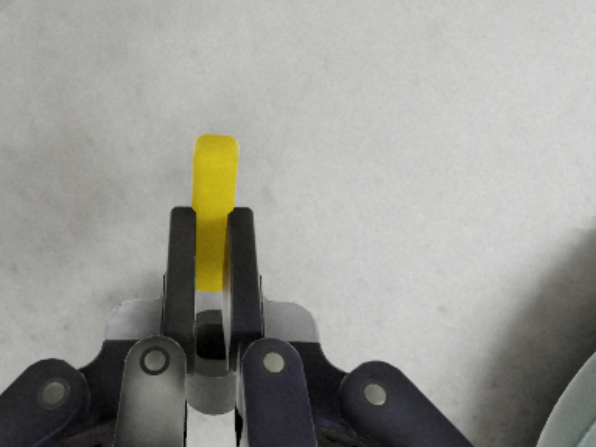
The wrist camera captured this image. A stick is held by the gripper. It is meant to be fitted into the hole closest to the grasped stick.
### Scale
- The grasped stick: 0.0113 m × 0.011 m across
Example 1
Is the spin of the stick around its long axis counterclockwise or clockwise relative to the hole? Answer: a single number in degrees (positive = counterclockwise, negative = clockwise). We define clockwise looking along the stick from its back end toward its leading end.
-1
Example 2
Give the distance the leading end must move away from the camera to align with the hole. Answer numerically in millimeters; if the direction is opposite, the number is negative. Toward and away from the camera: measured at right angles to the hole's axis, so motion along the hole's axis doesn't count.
-3
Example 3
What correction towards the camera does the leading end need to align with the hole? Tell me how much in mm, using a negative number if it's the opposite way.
3
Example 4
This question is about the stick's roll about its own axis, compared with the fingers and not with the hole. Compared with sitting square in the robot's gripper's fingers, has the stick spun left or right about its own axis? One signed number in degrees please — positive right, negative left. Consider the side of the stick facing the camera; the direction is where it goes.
-4
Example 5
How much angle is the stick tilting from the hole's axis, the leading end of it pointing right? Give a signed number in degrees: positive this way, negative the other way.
-1
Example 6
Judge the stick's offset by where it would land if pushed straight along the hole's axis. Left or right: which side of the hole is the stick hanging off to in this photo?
left
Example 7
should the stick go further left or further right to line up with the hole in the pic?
further right
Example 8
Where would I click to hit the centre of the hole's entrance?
(215, 341)
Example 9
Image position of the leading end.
(208, 280)
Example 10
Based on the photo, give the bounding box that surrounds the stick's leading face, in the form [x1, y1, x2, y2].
[190, 265, 225, 295]
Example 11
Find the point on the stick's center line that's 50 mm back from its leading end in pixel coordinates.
(216, 152)
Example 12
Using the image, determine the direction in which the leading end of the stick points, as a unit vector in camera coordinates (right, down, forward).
[-0.03, 0.74, 0.67]
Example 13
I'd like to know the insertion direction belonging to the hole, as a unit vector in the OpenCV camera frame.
[-0.01, 0.75, 0.66]
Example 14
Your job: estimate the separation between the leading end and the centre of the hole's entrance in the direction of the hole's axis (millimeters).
29 mm
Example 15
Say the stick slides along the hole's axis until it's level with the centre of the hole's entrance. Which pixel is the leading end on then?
(207, 332)
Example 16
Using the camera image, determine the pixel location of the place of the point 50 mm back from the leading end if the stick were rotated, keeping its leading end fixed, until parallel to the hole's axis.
(211, 150)
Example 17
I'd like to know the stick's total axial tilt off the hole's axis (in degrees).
1 degree
